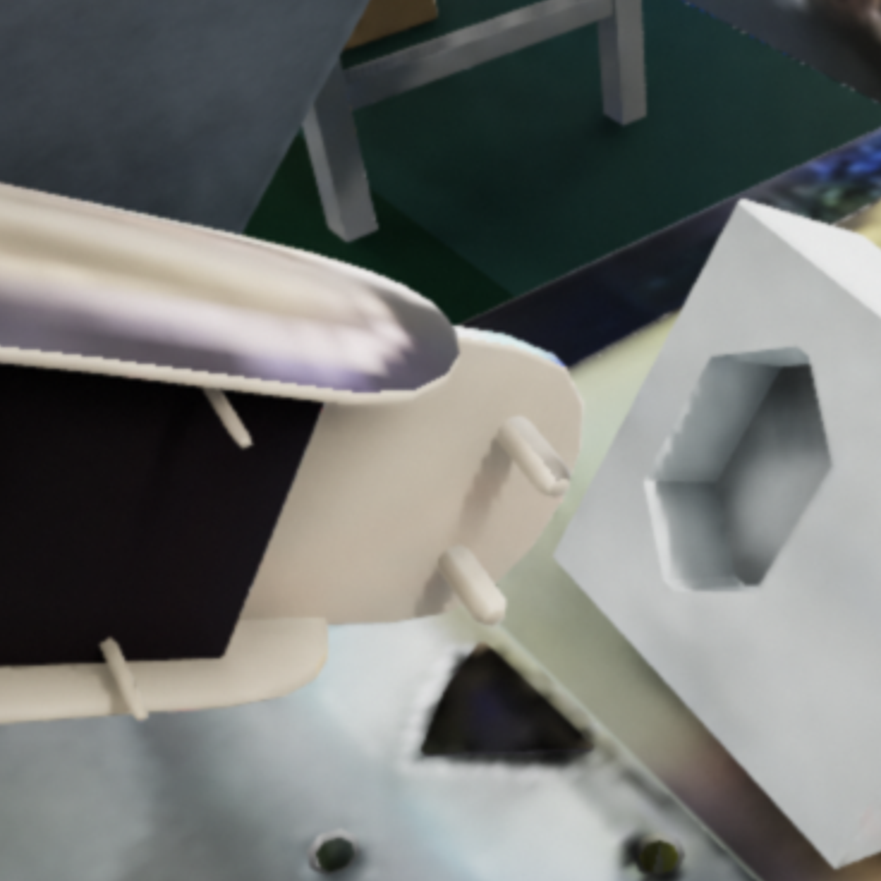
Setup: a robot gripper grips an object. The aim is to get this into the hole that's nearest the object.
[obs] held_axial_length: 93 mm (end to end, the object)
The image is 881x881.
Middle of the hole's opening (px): (732, 473)
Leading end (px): (558, 493)
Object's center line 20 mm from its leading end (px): (353, 479)
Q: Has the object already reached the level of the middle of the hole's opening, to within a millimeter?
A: No
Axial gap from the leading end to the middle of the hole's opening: 20.4 mm
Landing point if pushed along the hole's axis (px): (706, 495)
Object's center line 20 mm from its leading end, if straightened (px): (366, 491)
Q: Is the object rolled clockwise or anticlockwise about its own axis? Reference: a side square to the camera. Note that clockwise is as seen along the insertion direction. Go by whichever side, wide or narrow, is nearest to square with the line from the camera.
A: Clockwise
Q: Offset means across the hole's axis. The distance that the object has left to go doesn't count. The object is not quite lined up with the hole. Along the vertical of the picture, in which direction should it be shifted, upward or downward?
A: Upward
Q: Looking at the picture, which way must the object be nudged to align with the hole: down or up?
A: Up
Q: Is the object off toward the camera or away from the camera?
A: away from the camera
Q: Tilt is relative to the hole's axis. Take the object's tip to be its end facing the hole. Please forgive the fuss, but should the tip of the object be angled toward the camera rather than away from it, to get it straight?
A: No
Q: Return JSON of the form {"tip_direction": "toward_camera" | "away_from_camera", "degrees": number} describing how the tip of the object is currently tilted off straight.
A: {"tip_direction": "toward_camera", "degrees": 5}
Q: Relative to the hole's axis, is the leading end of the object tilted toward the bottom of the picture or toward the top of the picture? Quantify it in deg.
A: 2° down
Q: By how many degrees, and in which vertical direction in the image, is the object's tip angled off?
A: 2° down
